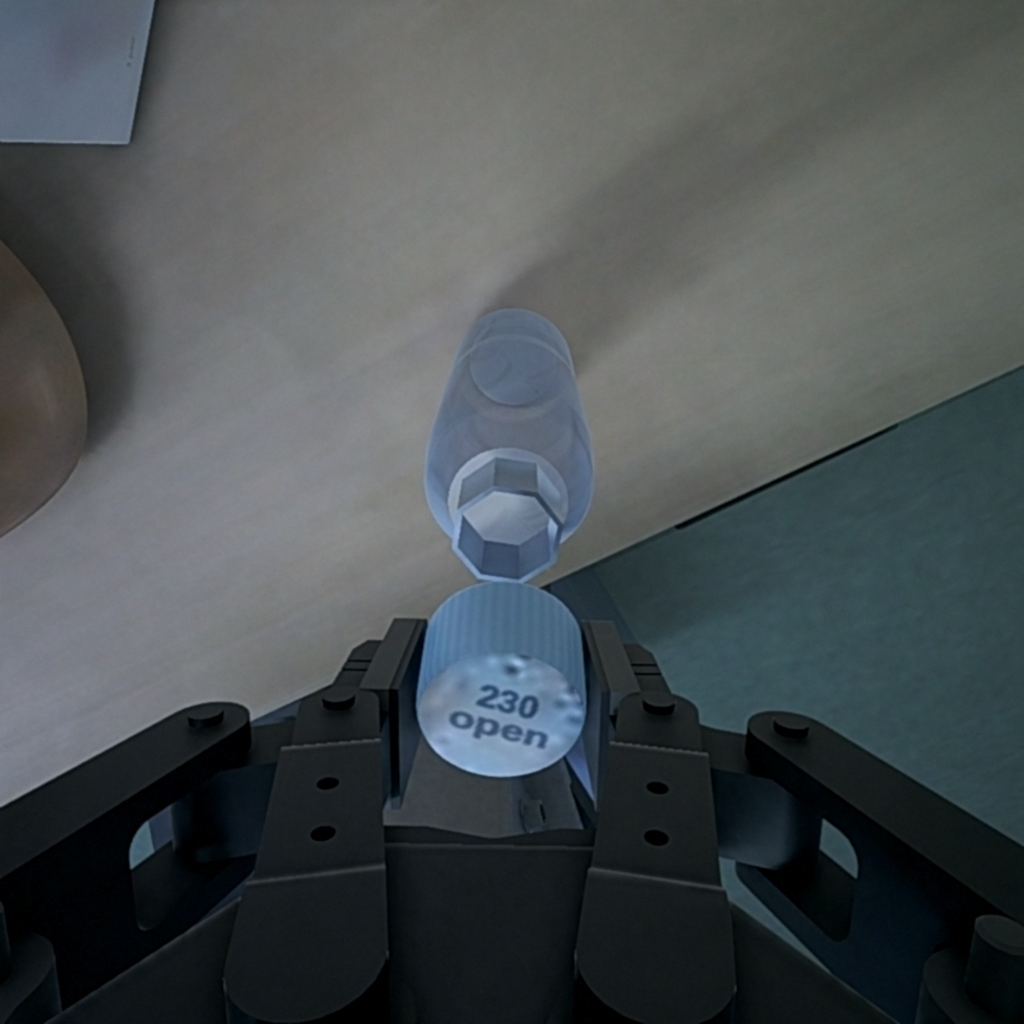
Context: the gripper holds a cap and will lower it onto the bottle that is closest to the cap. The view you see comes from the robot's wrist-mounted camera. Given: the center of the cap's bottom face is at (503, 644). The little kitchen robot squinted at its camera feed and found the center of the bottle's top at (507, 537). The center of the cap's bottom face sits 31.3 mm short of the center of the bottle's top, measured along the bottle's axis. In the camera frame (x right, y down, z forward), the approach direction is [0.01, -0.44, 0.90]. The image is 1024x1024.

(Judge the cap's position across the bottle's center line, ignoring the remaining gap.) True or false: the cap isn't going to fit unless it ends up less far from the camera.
True
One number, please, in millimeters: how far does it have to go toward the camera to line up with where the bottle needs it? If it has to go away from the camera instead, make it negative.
+9.6 mm
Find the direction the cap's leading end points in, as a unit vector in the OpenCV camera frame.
[0.01, -0.46, 0.89]
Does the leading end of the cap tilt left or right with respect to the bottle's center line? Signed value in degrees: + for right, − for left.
+0.1
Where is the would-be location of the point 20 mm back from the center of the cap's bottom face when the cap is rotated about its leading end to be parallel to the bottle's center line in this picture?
(501, 707)
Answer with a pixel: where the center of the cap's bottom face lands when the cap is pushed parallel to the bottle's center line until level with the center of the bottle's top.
(506, 570)
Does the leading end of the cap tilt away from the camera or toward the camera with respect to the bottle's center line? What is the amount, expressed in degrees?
toward, 1.3°
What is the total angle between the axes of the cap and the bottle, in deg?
1.3°
